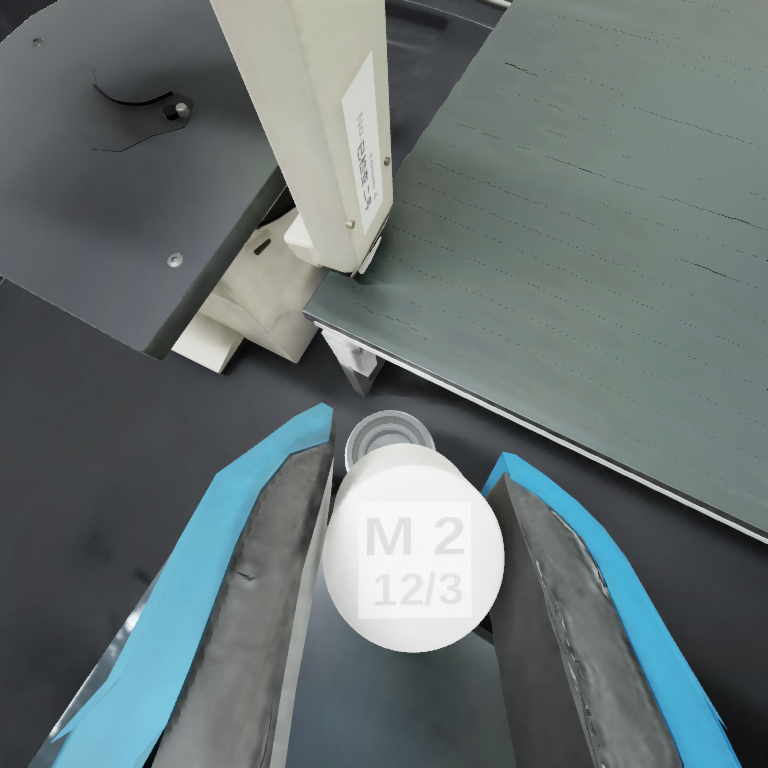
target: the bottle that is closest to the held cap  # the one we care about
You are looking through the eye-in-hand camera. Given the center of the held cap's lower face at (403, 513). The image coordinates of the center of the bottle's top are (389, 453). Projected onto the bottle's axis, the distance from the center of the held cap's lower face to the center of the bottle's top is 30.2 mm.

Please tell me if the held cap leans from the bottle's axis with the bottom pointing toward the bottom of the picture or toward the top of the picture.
Up
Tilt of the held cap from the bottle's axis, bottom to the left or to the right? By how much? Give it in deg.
Left, 3°
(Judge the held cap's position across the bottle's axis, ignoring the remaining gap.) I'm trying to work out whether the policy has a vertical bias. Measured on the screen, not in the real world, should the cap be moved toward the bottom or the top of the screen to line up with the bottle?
Top
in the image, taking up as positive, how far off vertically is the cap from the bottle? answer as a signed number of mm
-18.9 mm
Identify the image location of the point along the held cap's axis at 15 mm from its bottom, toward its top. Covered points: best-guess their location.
(409, 534)
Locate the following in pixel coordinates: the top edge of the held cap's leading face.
(403, 443)
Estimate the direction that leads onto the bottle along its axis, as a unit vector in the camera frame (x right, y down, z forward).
[0.03, 0.26, 0.97]
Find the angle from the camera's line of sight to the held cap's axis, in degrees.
20°
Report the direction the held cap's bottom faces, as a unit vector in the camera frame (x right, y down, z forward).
[-0.03, 0.05, 1.00]
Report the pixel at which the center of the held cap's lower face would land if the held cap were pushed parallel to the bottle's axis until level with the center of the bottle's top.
(401, 502)
